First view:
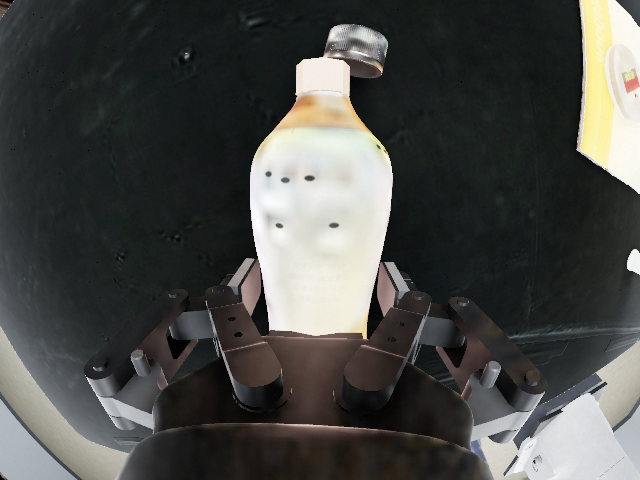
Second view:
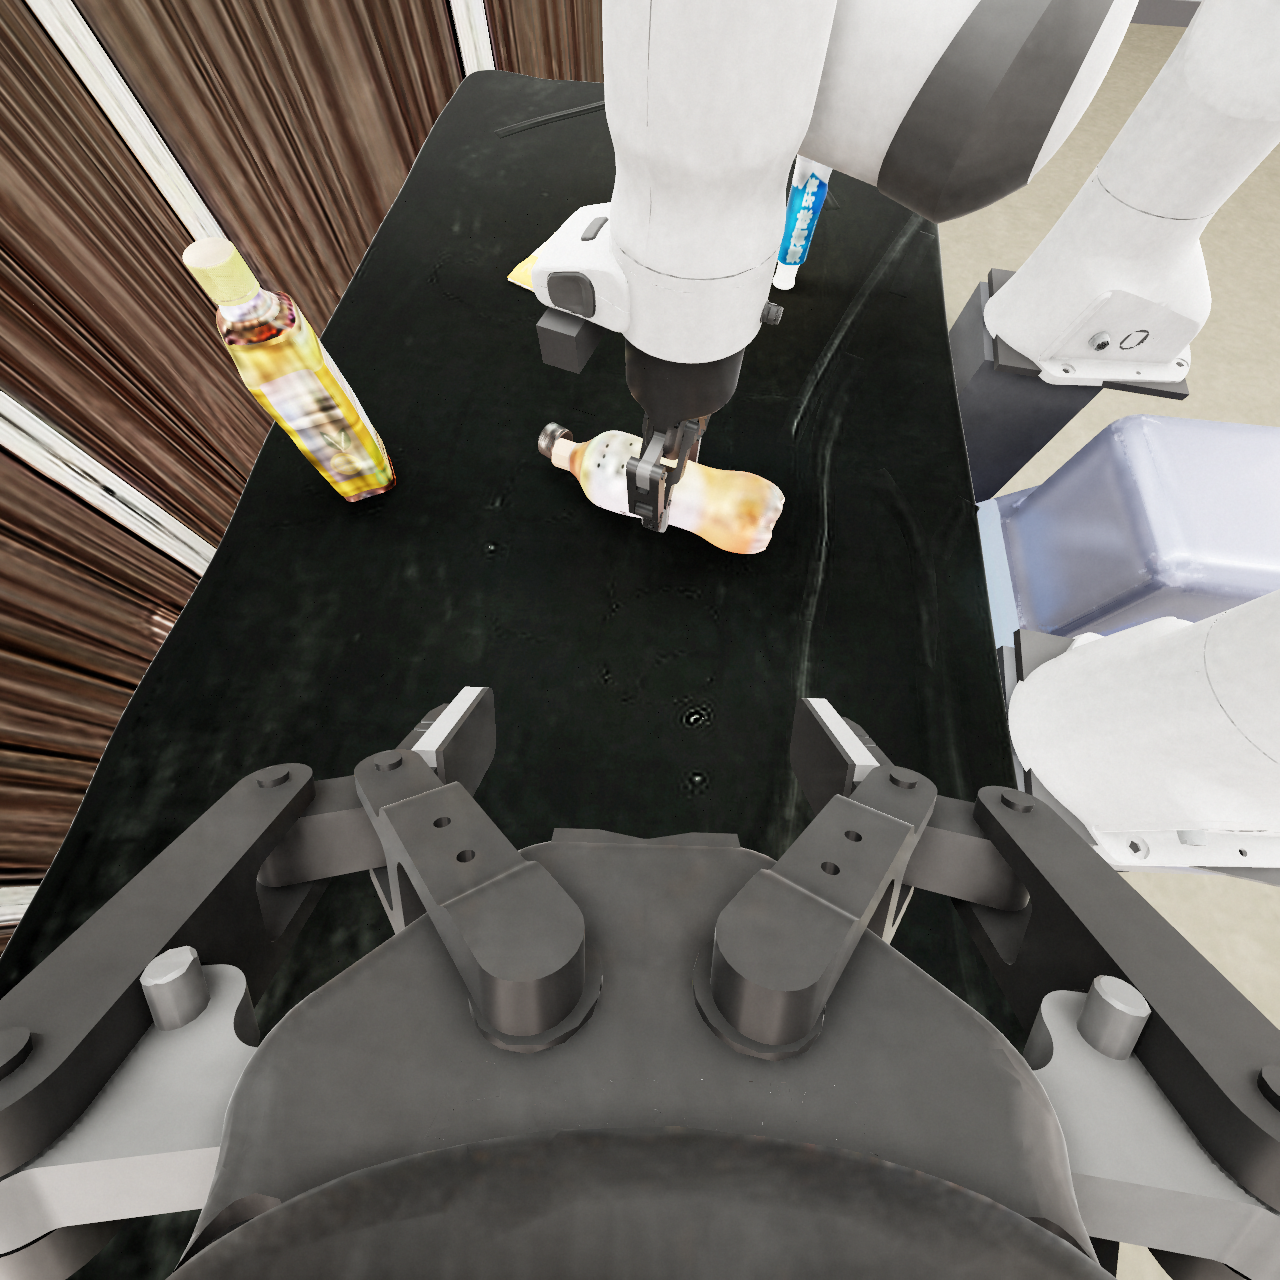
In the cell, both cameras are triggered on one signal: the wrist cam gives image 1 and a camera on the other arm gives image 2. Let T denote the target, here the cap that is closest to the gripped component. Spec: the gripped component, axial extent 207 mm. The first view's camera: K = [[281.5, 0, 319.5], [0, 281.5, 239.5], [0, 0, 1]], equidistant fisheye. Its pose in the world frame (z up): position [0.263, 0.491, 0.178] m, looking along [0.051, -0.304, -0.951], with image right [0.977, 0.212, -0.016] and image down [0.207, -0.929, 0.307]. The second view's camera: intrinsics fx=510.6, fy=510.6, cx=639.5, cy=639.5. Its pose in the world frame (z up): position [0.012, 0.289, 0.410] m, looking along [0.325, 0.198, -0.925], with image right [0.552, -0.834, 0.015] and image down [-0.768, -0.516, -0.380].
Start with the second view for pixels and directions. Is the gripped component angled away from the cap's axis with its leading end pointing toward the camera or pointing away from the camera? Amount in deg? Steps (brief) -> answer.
If it were straight, the gripped component would be seen about 61° from end-on
It's seen about 67° from end-on
Its rear end leans 67 - 61 = 6° away from the camera, so its leading end points toward the camera
Final answer: 6 degrees toward
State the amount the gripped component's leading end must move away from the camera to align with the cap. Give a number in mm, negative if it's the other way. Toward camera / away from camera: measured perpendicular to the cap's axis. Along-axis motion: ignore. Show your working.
The second view: leading end at (557, 452), cap at (563, 446)
The first view: leading end at (323, 65), cap at (351, 67)
Let g be the gap along the axis, d the offset away from the second view's camera, and s the offset downward in the second view
s ≈ 6.7 mm
In the second view it looks -2.9 mm out along the axis: 0.88 g + 0.47 d = -2.9
In the first view it looks -13.6 mm across the axis (right is positive): 0.53 d - 0.85 s = -13.6
Solving: g = 4.7 mm, d = -14.9 mm
Final answer: 14.9
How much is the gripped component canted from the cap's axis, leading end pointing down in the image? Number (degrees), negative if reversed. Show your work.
Leading end at (557, 452)
50 mm back along its center line: (607, 469)
If it were straight, that would be at (602, 477)
The difference has a component of 9.6 px up in the image
At about 1.15 px/mm, that's 9.6 / 1.15 = 8.3 mm
Its rear end leans asin(8.3 / 50) = 10° that way, so its leading end points down in the image
Final answer: 10
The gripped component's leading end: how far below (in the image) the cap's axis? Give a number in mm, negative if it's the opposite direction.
6.7
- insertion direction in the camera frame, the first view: [0.21, -0.93, -0.31]
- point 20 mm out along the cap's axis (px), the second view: (580, 456)
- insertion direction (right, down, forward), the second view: [-0.83, -0.52, 0.19]
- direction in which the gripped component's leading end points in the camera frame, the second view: [-0.92, -0.36, 0.13]
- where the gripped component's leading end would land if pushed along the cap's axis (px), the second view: (553, 449)
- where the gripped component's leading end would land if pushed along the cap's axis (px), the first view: (325, 56)
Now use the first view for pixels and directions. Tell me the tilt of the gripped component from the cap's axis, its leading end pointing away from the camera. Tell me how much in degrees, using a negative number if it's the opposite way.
1
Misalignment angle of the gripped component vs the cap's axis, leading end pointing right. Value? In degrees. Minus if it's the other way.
-11
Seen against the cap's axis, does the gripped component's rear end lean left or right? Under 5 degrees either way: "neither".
right
